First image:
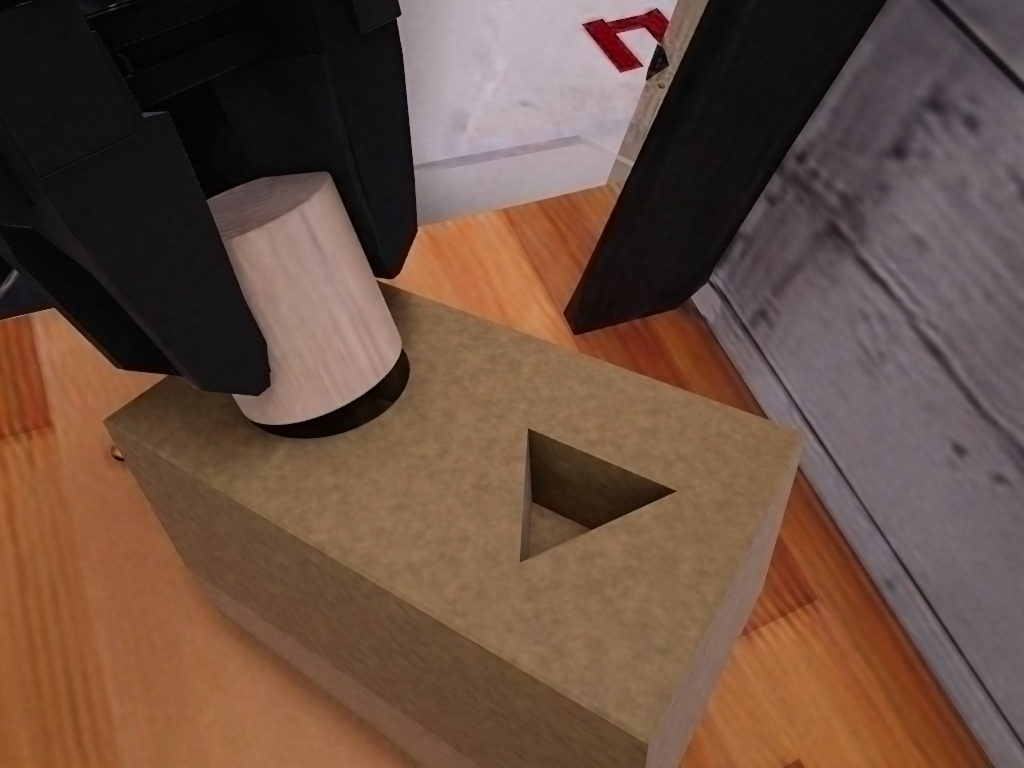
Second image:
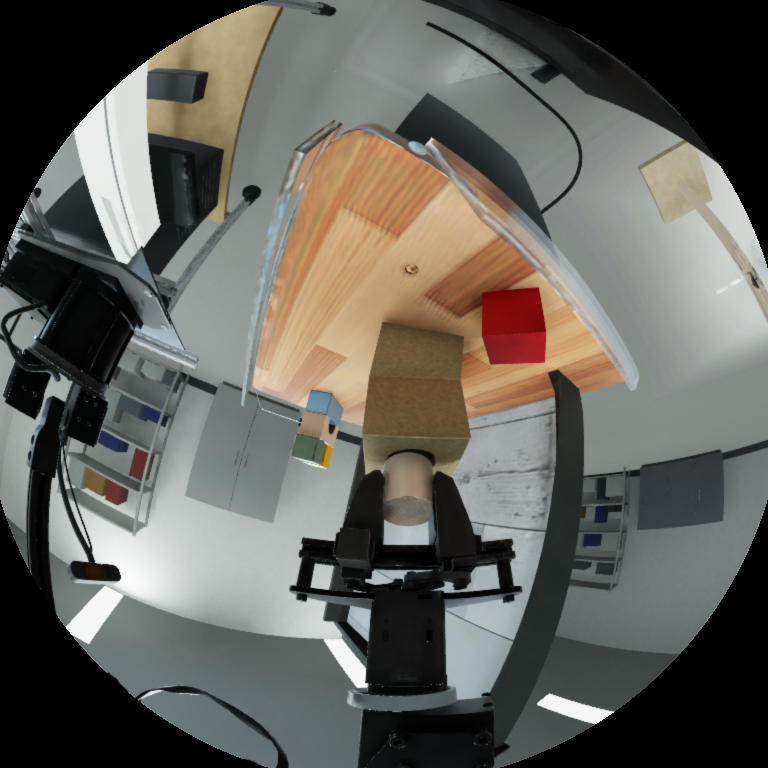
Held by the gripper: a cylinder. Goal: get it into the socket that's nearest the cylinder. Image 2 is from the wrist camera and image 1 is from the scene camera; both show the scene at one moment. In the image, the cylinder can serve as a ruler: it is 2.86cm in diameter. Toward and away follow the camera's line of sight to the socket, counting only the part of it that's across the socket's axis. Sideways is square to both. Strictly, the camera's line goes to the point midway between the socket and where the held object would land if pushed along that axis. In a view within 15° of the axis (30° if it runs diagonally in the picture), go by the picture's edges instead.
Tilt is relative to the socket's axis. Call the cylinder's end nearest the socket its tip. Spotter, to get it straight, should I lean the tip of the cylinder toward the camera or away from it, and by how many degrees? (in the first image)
Away from the camera, 12.0°

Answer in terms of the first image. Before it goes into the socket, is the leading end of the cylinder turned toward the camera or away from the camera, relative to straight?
toward

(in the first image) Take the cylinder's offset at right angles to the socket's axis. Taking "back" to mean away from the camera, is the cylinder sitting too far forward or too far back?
too far forward

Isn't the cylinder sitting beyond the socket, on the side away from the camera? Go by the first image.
No

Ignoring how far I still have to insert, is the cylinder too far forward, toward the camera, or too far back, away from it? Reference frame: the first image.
It's too far forward.

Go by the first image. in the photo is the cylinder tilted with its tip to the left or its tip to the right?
right
